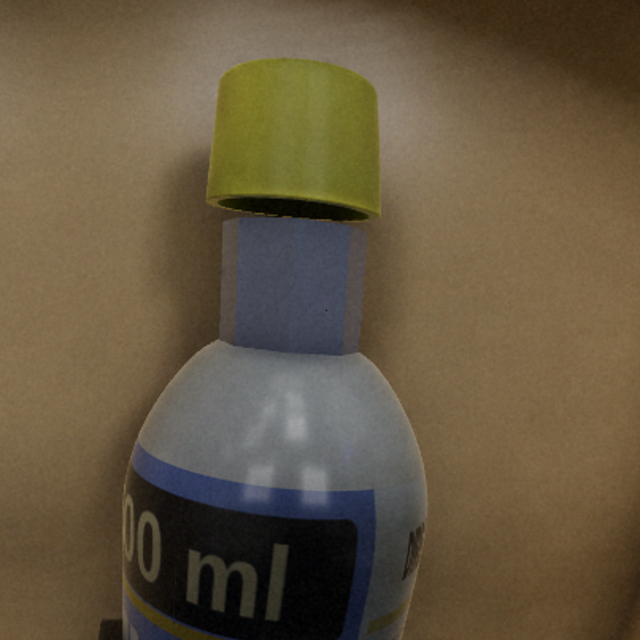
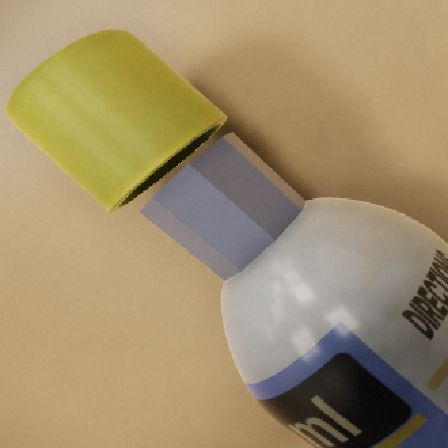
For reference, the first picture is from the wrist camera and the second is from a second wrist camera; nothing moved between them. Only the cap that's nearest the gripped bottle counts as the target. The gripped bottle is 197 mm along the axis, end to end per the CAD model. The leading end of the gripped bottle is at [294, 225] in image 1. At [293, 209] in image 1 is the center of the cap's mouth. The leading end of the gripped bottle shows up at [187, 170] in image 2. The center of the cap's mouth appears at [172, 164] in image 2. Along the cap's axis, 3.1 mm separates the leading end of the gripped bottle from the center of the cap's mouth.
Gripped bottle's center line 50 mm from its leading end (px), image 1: [279, 465]
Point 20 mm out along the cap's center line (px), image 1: [286, 308]
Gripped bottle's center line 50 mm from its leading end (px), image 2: [338, 302]
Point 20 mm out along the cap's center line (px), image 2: [238, 224]
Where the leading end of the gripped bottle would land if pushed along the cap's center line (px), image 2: [176, 160]
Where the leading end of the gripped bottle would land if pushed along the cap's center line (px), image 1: [295, 210]

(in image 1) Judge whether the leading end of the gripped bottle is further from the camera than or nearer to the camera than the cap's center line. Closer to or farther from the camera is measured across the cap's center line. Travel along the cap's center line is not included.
Further

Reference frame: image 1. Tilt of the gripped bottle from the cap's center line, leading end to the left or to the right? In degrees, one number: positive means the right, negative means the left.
-1

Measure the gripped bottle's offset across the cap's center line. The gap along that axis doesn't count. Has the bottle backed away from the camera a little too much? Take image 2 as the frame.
Yes

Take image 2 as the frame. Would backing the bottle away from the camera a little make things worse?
Yes

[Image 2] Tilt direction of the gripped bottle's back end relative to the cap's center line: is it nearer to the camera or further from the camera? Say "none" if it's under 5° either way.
none
